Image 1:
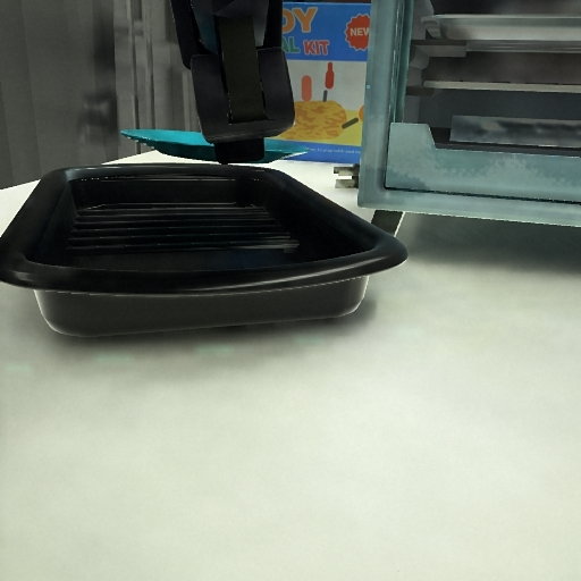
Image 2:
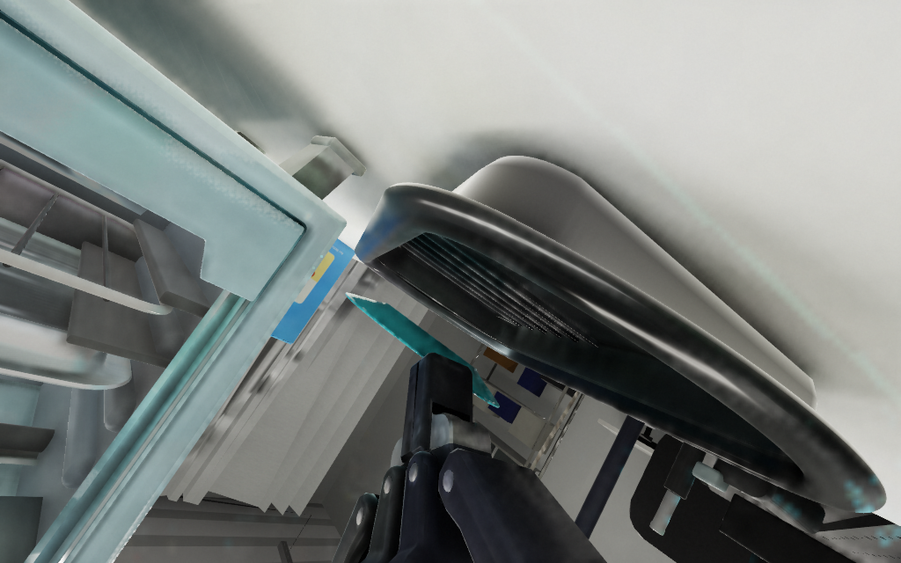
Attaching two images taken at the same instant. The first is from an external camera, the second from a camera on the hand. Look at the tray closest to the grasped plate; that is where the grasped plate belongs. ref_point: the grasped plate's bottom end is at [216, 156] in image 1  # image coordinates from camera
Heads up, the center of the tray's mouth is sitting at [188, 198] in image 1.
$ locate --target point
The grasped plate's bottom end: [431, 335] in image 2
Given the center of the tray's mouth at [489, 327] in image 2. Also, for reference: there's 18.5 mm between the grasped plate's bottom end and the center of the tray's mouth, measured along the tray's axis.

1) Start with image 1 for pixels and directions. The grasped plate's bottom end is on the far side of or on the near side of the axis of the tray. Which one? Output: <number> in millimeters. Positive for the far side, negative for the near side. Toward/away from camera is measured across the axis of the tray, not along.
22
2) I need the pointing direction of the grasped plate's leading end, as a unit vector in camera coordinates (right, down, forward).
[-0.10, 0.95, 0.30]
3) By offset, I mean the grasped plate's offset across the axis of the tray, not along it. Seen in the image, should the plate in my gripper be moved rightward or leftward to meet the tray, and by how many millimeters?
Leftward, 15 mm
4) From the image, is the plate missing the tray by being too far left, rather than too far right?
No
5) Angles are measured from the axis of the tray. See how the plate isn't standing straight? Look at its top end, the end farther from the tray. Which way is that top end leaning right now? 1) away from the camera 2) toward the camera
1
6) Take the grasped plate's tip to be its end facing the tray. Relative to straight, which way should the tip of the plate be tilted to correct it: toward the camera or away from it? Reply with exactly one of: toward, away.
away
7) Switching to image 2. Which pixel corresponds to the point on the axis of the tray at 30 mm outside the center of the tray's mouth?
[458, 380]
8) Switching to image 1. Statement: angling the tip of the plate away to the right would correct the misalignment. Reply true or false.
true
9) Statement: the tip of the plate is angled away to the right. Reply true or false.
false
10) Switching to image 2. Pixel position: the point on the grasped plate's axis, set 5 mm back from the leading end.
[426, 343]
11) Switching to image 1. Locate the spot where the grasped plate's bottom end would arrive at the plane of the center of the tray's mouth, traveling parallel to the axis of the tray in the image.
[216, 190]
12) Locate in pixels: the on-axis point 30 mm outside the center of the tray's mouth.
[186, 137]
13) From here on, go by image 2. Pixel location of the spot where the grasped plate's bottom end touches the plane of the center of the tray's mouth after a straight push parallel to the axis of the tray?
[449, 306]
